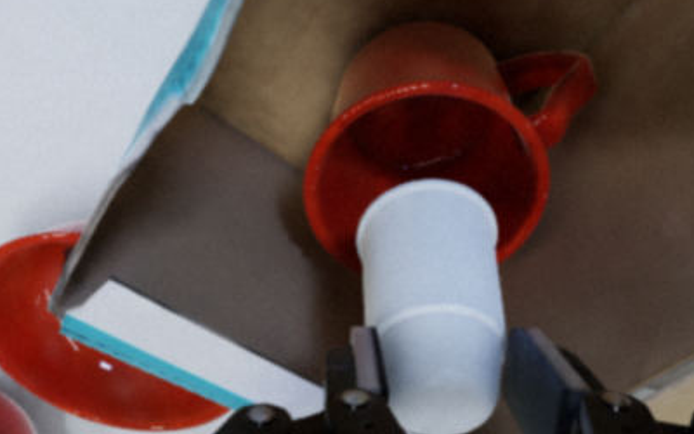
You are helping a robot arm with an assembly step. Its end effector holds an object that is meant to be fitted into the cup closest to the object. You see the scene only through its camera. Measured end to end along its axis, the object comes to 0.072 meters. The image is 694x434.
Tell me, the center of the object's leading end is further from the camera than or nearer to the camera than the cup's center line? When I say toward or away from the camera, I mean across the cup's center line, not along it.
nearer

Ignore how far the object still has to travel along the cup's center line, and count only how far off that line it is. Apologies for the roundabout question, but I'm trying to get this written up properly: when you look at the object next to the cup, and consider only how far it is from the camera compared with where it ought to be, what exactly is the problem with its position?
It's too close to the camera

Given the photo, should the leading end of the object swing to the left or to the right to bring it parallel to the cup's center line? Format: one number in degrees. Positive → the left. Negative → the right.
-1

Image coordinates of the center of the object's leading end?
[425, 235]

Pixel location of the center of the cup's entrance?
[422, 200]

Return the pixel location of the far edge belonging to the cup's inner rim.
[426, 282]

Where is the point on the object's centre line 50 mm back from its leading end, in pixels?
[434, 348]

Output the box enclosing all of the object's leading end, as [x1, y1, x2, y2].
[356, 176, 496, 285]

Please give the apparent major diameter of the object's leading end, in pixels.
140 px

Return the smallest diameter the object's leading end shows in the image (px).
107 px

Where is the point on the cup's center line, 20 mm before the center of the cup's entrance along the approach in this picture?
[424, 232]

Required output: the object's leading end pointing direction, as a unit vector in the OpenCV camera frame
[0.08, -0.73, 0.68]

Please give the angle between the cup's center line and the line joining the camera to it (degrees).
34°

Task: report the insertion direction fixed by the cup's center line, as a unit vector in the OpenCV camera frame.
[0.11, -0.71, 0.70]

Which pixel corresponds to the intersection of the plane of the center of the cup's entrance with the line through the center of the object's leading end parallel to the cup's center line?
[422, 183]

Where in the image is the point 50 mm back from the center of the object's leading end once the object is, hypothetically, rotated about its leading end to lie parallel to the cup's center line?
[430, 345]

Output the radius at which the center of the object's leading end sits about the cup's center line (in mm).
7.2 mm
